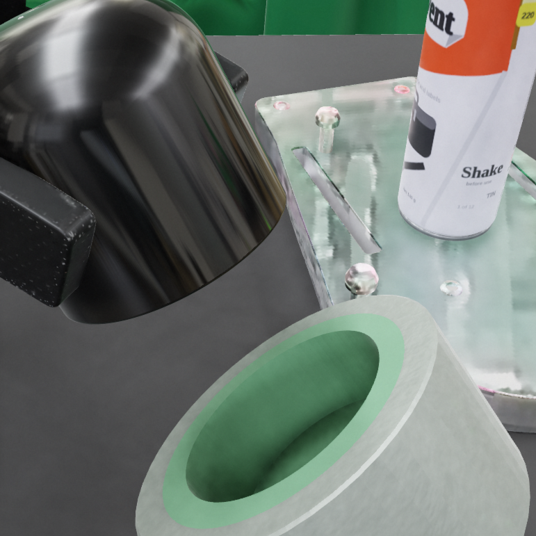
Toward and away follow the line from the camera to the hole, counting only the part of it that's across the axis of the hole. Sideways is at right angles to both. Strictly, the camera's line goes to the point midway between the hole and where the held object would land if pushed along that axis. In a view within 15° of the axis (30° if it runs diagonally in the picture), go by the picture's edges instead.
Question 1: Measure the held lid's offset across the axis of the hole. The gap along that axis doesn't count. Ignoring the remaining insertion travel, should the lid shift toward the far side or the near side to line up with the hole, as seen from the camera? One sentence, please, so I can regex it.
It should shift toward the far side.
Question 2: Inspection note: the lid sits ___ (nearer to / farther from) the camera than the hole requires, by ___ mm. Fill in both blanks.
Nearer to, 6 mm
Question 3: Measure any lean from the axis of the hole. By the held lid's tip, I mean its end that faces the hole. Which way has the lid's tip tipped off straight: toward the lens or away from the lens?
Away from the lens, by 10°.
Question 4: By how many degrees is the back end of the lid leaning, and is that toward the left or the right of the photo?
6°, toward the right.
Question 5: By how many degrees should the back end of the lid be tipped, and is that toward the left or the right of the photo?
6°, toward the left.
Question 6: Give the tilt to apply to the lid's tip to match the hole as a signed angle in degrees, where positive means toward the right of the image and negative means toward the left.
+6°
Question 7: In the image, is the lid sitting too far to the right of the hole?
Yes
